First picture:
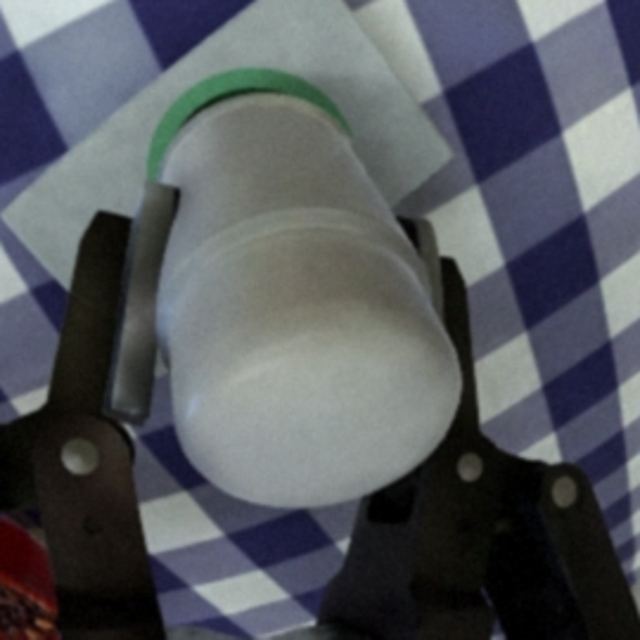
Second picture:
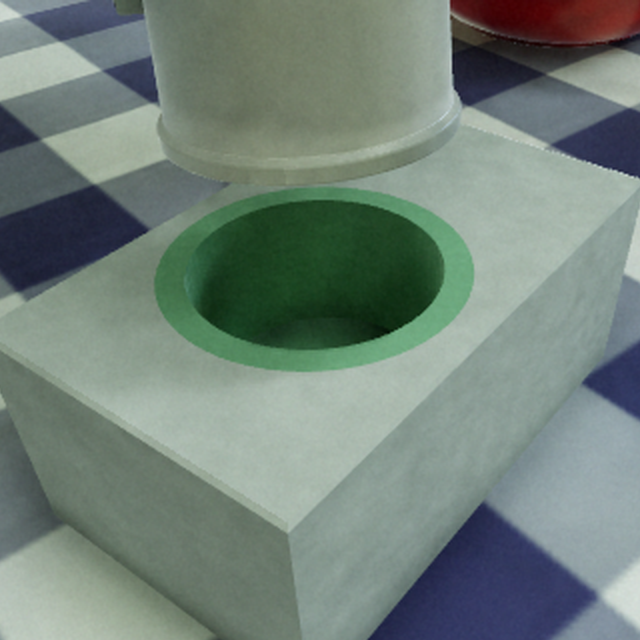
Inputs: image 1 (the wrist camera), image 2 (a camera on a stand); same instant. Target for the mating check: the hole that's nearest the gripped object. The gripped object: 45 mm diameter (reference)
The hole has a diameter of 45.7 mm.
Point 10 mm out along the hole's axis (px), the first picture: (256, 185)
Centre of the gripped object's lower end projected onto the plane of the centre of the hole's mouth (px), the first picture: (252, 161)
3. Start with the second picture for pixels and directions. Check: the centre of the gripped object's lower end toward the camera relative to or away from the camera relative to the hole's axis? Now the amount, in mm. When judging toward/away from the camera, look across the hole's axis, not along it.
Toward, 3.2 mm
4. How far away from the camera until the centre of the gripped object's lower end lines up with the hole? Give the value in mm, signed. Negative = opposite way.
+3.2
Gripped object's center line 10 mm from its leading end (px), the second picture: (303, 55)
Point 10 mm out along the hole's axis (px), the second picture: (312, 216)
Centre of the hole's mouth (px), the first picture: (253, 173)
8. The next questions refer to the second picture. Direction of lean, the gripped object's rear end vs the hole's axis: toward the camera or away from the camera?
Away
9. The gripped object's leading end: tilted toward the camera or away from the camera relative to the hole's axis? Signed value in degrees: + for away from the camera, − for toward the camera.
-5
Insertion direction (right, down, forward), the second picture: [0.01, 0.72, 0.69]
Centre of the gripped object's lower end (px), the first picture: (261, 194)
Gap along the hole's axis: 27.7 mm
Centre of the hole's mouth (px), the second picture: (315, 266)
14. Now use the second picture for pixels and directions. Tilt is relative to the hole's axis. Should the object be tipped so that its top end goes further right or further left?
right
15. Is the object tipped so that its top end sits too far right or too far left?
left
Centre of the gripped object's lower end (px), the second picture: (311, 124)
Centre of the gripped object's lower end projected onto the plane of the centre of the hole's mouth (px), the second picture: (321, 276)
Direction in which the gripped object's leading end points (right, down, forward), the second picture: [0.05, 0.78, 0.62]
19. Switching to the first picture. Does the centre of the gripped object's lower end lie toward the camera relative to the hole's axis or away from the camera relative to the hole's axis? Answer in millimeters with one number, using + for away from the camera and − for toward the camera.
-3.3
